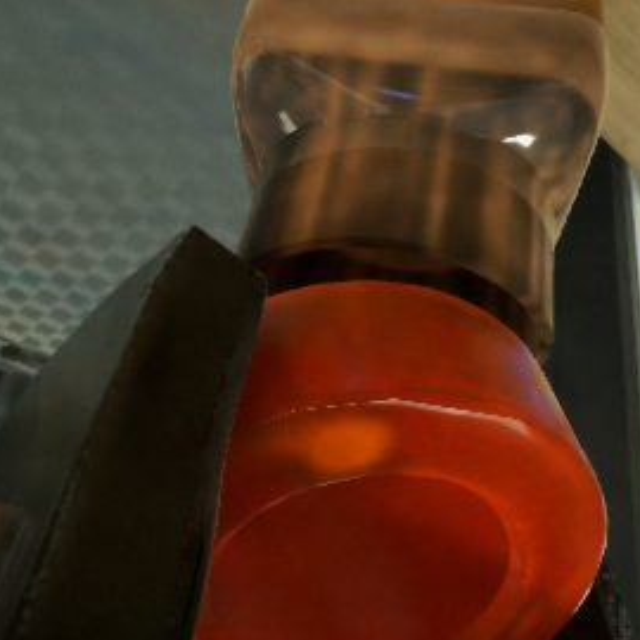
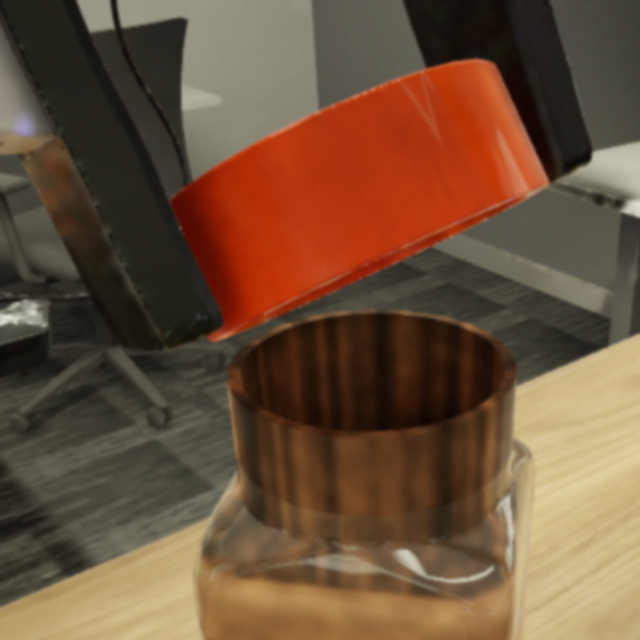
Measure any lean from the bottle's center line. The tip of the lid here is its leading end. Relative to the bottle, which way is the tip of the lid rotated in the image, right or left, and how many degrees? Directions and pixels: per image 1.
Left, 13 degrees
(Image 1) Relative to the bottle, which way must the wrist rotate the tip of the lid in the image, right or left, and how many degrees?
Right, 13 degrees
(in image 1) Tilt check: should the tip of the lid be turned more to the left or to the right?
right
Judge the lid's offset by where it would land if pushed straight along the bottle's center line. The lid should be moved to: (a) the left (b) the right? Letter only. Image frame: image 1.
b
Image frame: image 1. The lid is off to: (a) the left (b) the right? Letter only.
a
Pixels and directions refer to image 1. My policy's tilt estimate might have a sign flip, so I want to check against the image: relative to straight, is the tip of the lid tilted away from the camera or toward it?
The tip is tilted away from the camera.
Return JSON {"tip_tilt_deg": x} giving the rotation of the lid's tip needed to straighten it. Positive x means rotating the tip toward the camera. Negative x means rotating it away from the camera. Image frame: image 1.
{"tip_tilt_deg": 30}
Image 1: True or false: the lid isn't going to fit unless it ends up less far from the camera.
True
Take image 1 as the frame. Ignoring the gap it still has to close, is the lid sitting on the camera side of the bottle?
No
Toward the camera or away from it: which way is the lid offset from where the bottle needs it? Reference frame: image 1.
Away
